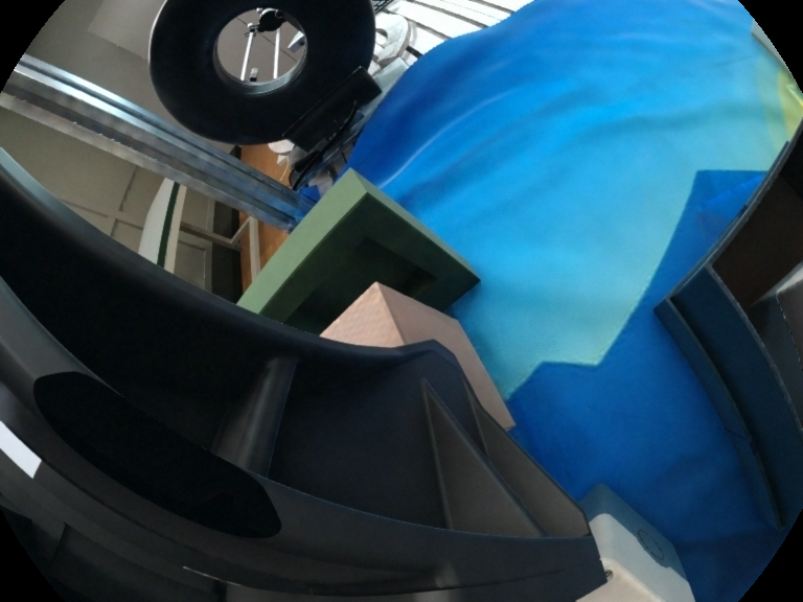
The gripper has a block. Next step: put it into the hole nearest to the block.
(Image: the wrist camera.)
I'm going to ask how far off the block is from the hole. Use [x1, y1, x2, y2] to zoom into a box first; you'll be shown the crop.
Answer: [200, 150, 490, 440]
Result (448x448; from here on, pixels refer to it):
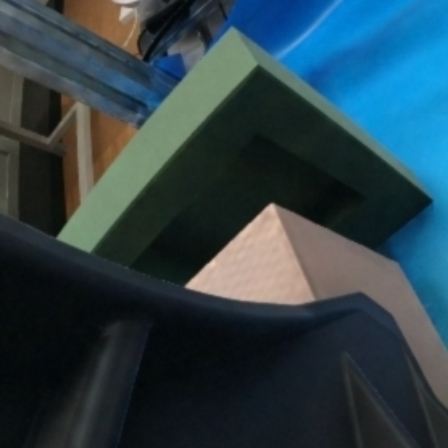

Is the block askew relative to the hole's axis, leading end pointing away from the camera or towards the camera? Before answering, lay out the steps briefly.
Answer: Leading end at (274, 297)
10 mm back along its center line: (285, 326)
If it were straight, that would be at (288, 326)
The difference has a component of 1.1 px towards the camera
At about 1.23 px/mm, that's 1.1 / 1.23 = 0.9 mm
Its tail end leans asin(0.9 / 10) = 5° that way, so its leading end points away from the camera
Answer: away

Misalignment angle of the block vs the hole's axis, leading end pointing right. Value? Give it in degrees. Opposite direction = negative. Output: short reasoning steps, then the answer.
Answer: Leading end at (274, 297)
10 mm back along its center line: (285, 326)
If it were straight, that would be at (288, 326)
The difference has a component of 2.4 px left
At about 3.51 px/mm, that's 2.4 / 3.51 = 0.7 mm
Its tail end leans asin(0.7 / 10) = 4° that way, so its leading end points right
Answer: 4

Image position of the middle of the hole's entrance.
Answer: (254, 231)

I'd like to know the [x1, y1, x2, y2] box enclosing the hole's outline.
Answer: [124, 132, 368, 294]

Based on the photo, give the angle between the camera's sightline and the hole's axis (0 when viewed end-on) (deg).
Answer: 58 deg

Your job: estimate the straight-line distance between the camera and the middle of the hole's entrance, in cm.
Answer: 15.2 cm

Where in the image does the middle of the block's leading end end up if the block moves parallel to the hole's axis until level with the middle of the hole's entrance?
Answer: (245, 237)
